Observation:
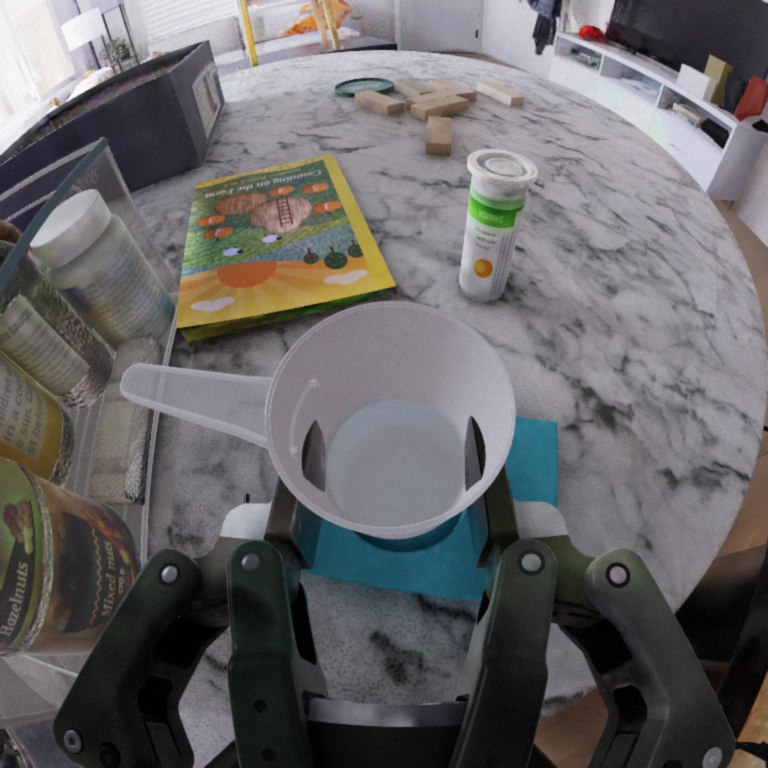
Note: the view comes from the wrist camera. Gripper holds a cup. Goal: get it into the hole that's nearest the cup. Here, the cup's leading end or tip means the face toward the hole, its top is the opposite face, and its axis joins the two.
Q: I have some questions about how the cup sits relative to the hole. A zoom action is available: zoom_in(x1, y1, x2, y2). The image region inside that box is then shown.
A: zoom_in(280, 370, 560, 650)
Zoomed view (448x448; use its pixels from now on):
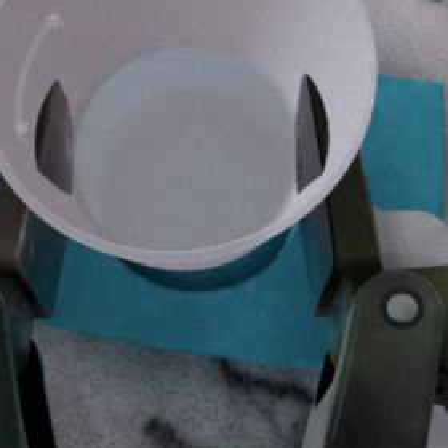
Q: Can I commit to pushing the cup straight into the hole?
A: No. Tilt the cup's top 5 degrees up in the image, pivoting on its leading end. Shift the cup 2.6 mm right. Then slide it straight in.
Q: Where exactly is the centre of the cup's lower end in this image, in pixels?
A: (184, 150)
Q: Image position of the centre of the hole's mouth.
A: (198, 185)
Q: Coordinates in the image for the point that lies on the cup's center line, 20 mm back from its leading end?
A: (181, 121)
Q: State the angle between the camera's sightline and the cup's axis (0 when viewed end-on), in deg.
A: 13
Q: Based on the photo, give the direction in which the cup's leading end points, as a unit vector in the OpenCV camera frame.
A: [0.06, 0.42, 0.90]
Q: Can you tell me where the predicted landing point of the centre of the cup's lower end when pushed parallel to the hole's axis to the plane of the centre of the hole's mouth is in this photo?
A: (186, 189)
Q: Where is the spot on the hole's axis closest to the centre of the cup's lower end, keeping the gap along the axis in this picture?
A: (198, 145)
